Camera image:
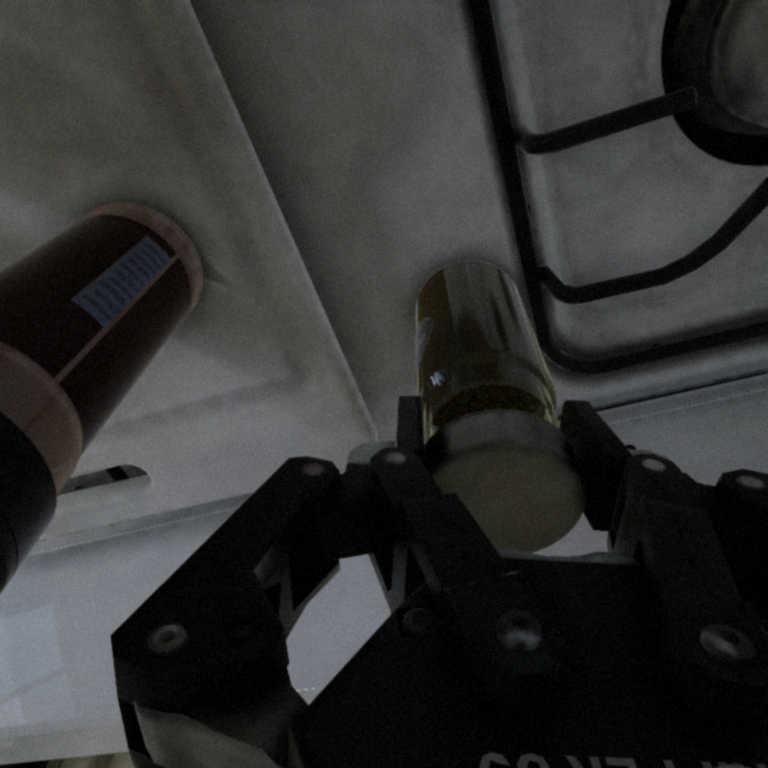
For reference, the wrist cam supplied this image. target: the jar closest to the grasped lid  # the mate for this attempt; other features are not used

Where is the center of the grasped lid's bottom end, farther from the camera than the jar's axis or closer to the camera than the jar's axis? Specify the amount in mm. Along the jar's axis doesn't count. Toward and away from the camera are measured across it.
5 mm farther
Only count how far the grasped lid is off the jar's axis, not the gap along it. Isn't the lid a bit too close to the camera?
No
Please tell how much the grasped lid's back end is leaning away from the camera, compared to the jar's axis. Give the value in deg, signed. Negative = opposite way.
-1
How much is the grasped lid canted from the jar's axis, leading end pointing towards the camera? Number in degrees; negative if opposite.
-1
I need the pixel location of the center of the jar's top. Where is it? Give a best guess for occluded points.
(490, 434)
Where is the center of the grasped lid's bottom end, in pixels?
(495, 471)
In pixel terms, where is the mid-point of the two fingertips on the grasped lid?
(487, 423)
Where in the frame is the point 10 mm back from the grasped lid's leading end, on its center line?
(499, 496)
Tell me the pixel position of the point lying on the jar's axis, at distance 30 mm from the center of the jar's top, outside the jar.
(503, 509)
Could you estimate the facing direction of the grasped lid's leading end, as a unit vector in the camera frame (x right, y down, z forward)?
[0.06, -0.56, 0.83]
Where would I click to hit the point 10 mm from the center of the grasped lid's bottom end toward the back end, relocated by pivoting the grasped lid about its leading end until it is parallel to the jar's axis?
(499, 496)
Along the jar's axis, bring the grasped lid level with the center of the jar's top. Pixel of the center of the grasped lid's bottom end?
(490, 445)
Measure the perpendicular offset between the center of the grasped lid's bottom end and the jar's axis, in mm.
5
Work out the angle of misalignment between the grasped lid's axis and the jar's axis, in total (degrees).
1
